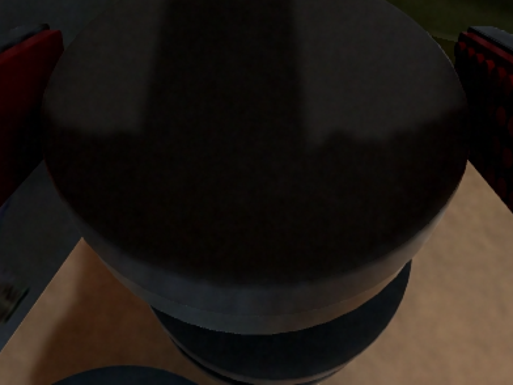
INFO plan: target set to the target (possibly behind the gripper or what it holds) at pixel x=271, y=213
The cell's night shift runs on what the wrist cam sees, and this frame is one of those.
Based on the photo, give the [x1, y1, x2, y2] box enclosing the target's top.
[132, 100, 412, 376]

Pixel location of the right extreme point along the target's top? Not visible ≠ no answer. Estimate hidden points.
(413, 229)

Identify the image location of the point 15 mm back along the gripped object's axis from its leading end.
(252, 108)

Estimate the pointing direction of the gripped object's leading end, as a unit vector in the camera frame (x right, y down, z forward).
[0.01, 0.72, 0.69]

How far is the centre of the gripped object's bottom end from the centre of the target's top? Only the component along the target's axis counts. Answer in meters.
0.0343 m

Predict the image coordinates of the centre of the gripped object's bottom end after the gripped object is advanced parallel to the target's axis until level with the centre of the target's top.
(249, 212)

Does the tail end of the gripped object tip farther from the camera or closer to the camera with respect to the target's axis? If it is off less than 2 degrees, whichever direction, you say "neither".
farther

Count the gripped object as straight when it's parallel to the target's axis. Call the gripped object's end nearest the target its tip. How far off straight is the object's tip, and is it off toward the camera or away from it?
8°, toward the camera

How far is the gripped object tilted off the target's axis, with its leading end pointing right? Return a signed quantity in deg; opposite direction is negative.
1

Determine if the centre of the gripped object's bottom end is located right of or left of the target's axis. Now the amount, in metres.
0.0061 m left

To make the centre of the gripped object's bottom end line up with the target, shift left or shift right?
right
